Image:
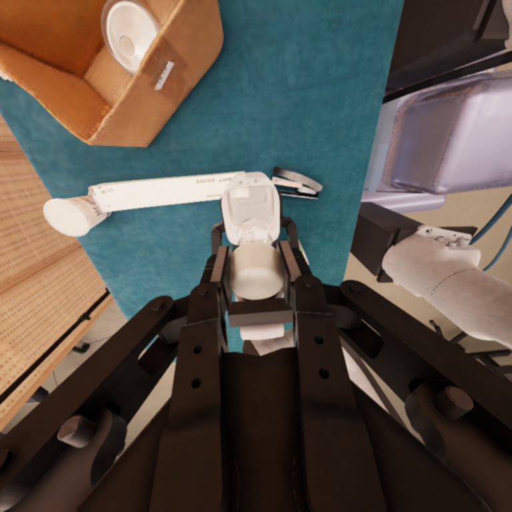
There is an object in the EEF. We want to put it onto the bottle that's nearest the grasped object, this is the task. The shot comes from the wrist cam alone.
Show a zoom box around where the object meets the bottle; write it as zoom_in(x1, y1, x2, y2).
zoom_in(190, 210, 310, 330)
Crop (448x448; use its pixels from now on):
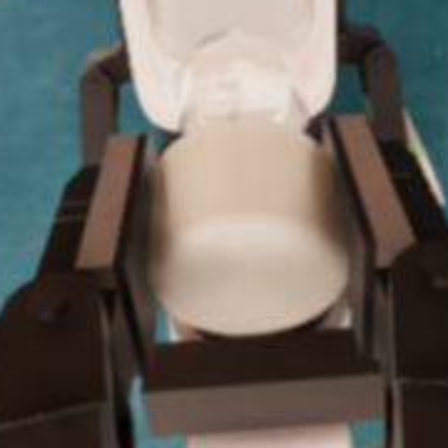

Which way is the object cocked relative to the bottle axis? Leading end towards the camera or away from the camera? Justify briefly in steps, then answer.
Leading end at (242, 186)
20 mm back along its center line: (249, 281)
If it were straight, that would be at (246, 255)
The difference has a component of 29.4 px away from the camera
At about 5.17 px/mm, that's 29.4 / 5.17 = 5.7 mm
Its rear end leans asin(5.7 / 20) = 17° that way, so its leading end points towards the camera
Answer: Towards
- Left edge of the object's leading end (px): (151, 193)
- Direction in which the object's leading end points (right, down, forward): [-0.05, -0.73, 0.69]
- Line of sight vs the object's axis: 48°
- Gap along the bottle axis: 19.3 mm
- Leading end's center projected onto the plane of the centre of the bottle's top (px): (239, 136)
